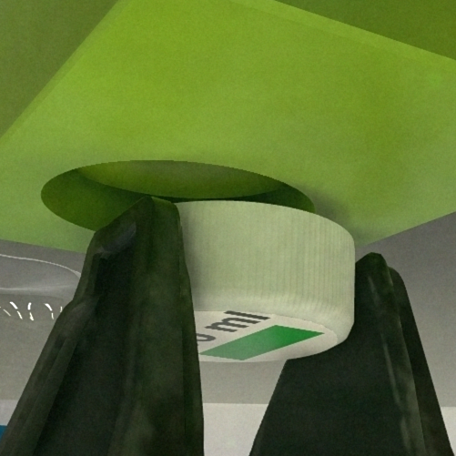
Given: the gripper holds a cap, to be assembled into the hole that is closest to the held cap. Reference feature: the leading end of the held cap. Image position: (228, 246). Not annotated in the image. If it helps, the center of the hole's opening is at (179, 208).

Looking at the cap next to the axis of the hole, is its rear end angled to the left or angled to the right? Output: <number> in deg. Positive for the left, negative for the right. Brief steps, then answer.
Leading end at (228, 246)
10 mm back along its center line: (226, 321)
If it were straight, that would be at (224, 321)
The difference has a component of 1.5 px to the right
At about 7.89 px/mm, that's 1.5 / 7.89 = 0.2 mm
Its rear end leans asin(0.2 / 10) = 1° that way, so its leading end points to the left
Answer: -1
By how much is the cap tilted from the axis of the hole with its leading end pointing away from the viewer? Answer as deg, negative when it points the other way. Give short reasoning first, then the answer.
If it were straight, the cap would be seen about 74° from end-on
It's seen about 71° from end-on
Its rear end leans 74 - 71 = 3° toward the viewer, so its leading end points away from the viewer
Answer: +3
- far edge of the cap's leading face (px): (223, 281)
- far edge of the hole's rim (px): (180, 245)
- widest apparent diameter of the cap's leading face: 253 px
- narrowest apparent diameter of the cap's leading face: 81 px
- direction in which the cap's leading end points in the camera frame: [0.01, -0.94, 0.33]
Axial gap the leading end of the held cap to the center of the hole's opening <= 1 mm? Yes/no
no
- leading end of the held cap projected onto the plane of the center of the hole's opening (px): (230, 211)
